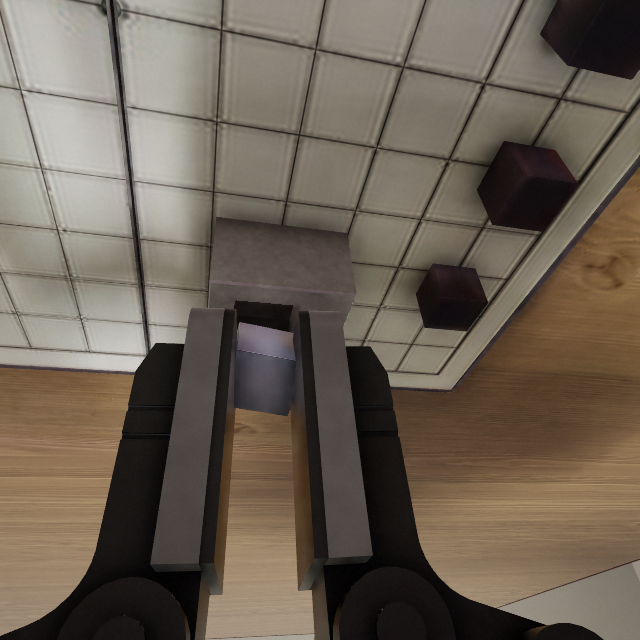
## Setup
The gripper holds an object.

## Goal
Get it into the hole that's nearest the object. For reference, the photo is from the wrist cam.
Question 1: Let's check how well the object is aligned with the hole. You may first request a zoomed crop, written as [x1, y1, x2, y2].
[150, 270, 350, 470]
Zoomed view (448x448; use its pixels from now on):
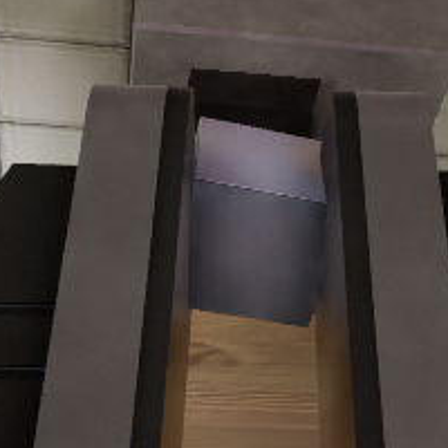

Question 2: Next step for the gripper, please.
Swing the object's back end 26.7° away from the camera, pivoting on its leading end. Roll it 6.1° counterclockwise, as seen from its back end. Then push it straight in.

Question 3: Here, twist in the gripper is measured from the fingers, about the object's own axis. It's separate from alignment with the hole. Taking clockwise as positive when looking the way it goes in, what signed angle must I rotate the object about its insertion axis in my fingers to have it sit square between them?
-11.4°

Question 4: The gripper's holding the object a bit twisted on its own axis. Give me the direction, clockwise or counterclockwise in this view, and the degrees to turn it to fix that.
Counterclockwise, 11.4°

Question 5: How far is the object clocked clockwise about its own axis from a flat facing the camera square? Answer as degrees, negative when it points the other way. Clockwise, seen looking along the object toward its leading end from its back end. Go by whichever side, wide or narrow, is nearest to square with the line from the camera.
13.6
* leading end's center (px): [253, 188]
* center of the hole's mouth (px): [256, 119]
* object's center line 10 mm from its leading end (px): [253, 252]
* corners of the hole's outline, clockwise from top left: [190, 67], [337, 81], [314, 165], [180, 155]
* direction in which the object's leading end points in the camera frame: [-0.11, -0.41, 0.90]
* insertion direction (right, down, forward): [-0.07, -0.78, 0.63]
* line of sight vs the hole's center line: 51.3°
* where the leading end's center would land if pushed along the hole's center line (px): [253, 119]
